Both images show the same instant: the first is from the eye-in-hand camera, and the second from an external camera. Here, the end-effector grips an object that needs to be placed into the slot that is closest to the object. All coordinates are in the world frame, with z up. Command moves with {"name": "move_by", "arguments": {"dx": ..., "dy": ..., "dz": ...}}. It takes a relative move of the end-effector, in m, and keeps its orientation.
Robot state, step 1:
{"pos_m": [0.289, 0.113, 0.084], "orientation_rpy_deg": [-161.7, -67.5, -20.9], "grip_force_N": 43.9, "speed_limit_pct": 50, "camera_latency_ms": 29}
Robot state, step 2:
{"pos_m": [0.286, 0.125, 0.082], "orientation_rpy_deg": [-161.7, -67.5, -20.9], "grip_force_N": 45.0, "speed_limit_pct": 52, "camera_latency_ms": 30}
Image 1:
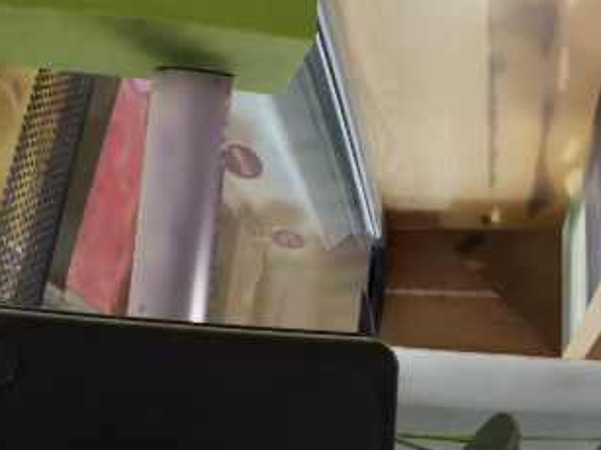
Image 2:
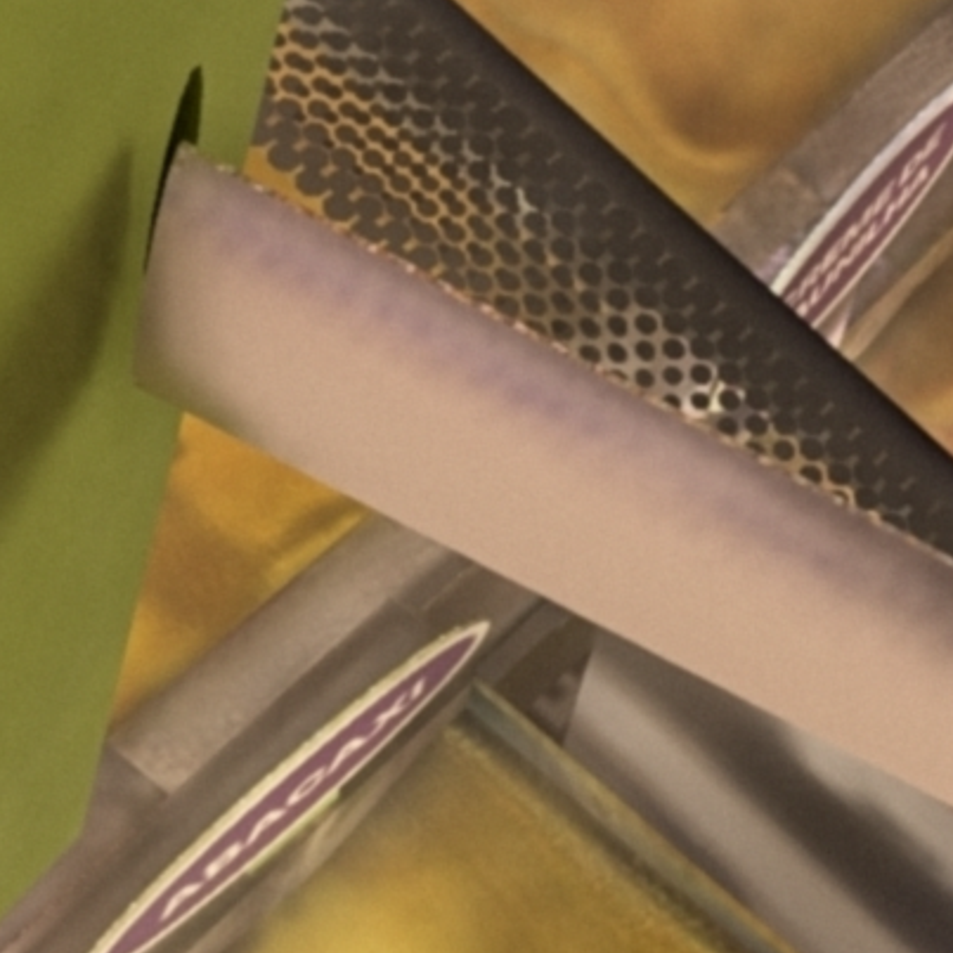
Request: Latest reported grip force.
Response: 45.0 N

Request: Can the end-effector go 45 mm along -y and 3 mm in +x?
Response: {"name": "move_by", "arguments": {"dx": 0.003, "dy": -0.045, "dz": 0.000}}

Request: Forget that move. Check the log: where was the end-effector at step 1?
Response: [0.289, 0.113, 0.084]
